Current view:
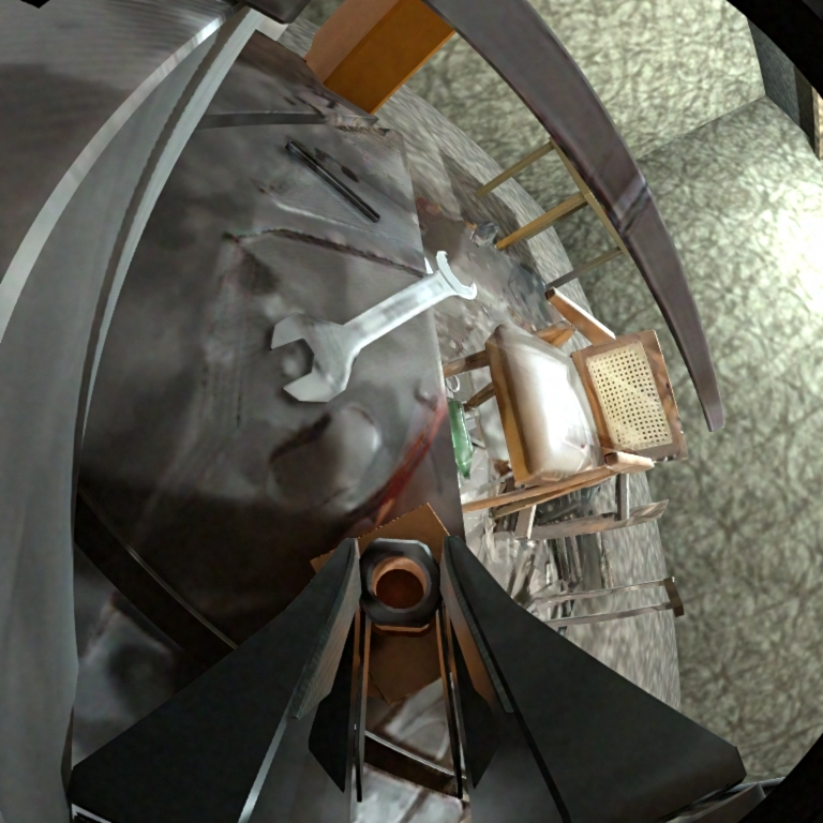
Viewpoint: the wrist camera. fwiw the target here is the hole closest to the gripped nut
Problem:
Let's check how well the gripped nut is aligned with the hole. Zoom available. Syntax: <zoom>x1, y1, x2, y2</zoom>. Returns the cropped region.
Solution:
<zoom>300, 480, 490, 670</zoom>
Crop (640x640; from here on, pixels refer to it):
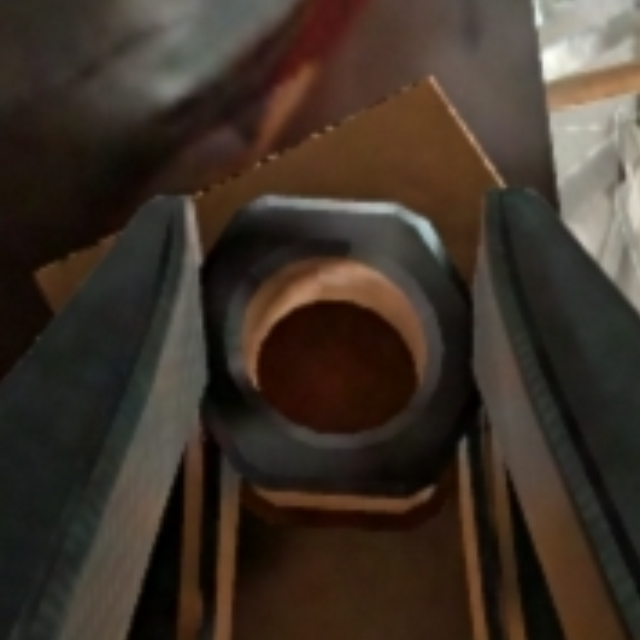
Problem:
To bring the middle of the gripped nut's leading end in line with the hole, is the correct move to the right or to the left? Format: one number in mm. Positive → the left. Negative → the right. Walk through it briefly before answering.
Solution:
Leading end at [336, 379], hole at [338, 387]
Gap along the axis ≈ 1.2 mm
Pushed straight in, it lands at [337, 382]
Its miss has a component of 1.4 px to the left
Scale that way ≈ 12.85 px/mm
Offset = 1.4 / 12.85 = 0.1 mm
=> -0.1
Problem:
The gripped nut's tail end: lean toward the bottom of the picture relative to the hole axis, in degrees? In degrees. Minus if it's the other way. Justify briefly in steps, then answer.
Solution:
Leading end at [336, 379]
10 mm back along its center line: [335, 356]
If it were straight, that would be at [335, 349]
The difference has a component of 6.5 px toward the bottom of the picture
At about 13.4 px/mm, that's 6.5 / 13.4 = 0.5 mm
Its tail end leans asin(0.5 / 10) = 3° that way, so its leading end points toward the top of the picture
=> 3
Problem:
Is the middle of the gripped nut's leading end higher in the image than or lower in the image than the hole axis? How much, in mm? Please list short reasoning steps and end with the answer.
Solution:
Leading end at [336, 379], hole at [338, 387]
Gap along the axis ≈ 1.2 mm
Pushed straight in, it lands at [337, 382]
Its miss has a component of 5.1 px toward the top of the picture
Scale that way ≈ 12.14 px/mm
Offset = 5.1 / 12.14 = 0.4 mm
=> 0.4 mm higher
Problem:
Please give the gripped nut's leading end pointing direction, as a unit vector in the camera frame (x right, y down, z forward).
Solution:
[-0.01, 0.58, 0.82]
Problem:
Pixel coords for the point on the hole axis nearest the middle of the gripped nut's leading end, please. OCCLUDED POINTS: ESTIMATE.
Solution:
[338, 384]
